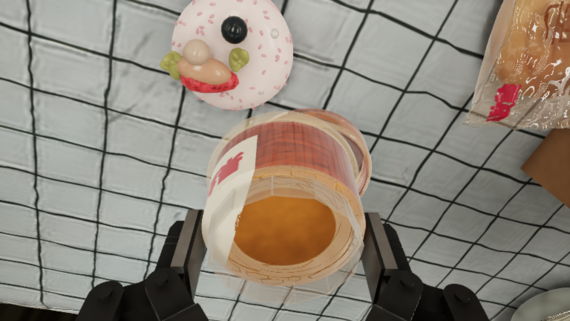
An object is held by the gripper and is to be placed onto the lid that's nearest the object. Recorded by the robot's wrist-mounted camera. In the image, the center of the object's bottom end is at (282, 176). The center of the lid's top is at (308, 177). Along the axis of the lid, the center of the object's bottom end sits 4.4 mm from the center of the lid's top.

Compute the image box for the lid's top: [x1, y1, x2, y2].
[245, 122, 371, 222]
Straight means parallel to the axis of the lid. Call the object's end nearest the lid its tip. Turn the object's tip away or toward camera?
toward
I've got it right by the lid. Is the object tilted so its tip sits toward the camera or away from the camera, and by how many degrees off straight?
Tip away from the camera, 3°
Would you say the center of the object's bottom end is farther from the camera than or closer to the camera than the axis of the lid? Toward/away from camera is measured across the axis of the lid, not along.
Closer
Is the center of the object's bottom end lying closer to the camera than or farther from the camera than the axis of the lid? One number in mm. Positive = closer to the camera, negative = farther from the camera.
6
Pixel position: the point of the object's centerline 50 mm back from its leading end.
(284, 240)
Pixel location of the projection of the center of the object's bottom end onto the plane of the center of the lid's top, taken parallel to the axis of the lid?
(282, 172)
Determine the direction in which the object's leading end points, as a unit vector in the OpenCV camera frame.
[-0.02, -0.54, 0.84]
